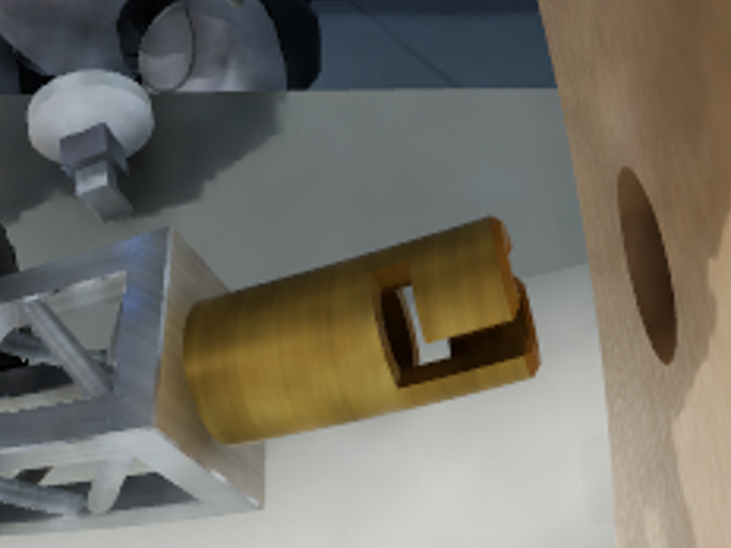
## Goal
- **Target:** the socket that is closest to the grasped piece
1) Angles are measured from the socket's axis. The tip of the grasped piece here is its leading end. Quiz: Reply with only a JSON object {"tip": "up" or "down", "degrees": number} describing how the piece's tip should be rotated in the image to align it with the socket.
{"tip": "down", "degrees": 3.0}
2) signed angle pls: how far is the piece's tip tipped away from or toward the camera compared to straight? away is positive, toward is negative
-7.1°
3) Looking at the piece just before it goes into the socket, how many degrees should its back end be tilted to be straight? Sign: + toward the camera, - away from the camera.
+7.1°
